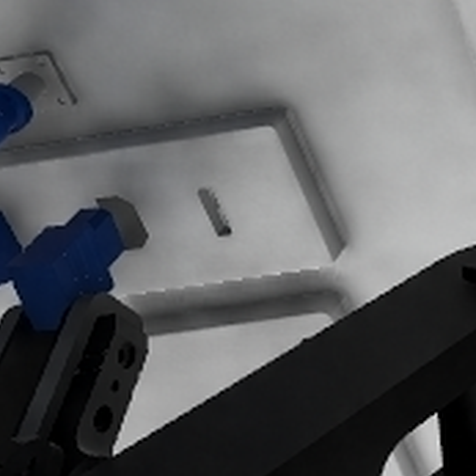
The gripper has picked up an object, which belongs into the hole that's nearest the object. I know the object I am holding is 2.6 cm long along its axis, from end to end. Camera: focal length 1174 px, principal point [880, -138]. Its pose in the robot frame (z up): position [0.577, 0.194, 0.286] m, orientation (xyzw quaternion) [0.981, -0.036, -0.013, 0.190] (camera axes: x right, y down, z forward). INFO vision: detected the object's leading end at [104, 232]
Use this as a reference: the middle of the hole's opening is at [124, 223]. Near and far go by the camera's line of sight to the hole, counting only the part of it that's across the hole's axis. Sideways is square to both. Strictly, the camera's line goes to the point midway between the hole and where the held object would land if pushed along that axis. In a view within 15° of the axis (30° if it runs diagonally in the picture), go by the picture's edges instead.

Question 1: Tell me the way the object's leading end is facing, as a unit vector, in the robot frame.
[-0.01, -0.01, -1.00]

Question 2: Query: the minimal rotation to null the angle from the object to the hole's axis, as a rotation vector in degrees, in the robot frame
[1, 0, 0]

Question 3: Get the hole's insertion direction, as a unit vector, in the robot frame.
[0.00, 0.00, -1.00]
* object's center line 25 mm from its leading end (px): [44, 295]
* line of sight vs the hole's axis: 49.1°
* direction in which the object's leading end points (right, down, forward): [0.00, -0.36, 0.93]
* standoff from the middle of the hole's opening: 8.3 mm
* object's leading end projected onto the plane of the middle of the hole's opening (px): [122, 212]
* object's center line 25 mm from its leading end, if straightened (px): [44, 296]
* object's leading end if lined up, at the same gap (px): [106, 242]
